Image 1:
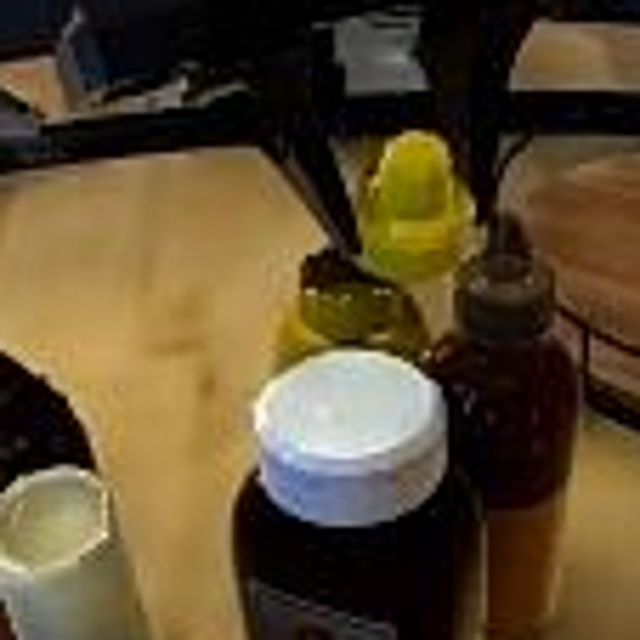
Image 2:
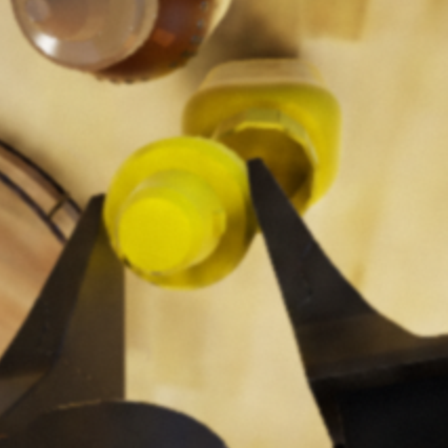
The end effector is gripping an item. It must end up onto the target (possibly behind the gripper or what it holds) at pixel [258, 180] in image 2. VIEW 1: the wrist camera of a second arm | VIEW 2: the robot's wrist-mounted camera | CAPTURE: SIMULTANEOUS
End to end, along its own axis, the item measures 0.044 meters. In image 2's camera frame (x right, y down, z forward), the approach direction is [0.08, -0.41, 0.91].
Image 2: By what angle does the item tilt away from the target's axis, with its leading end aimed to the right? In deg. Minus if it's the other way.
5
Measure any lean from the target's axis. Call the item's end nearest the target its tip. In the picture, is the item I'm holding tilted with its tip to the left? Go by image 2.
No
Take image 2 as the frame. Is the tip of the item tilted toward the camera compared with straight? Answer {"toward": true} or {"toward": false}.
{"toward": false}
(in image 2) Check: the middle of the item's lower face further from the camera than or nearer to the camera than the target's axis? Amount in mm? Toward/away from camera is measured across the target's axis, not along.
Further, 10.1 mm
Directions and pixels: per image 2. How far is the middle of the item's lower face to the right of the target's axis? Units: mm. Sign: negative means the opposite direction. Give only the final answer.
-18.0
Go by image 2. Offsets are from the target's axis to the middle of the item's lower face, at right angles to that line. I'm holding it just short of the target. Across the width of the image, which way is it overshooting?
To the left.
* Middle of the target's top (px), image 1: (350, 270)
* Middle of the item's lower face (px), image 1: (406, 237)
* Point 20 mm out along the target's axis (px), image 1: (348, 221)
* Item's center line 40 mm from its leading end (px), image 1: (416, 156)
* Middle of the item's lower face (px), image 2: (189, 207)
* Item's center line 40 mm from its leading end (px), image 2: (158, 231)
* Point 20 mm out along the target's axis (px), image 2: (256, 206)
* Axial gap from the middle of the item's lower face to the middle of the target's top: 6.7 mm
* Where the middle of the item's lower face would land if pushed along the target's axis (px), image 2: (192, 198)
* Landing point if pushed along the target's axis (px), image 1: (406, 253)
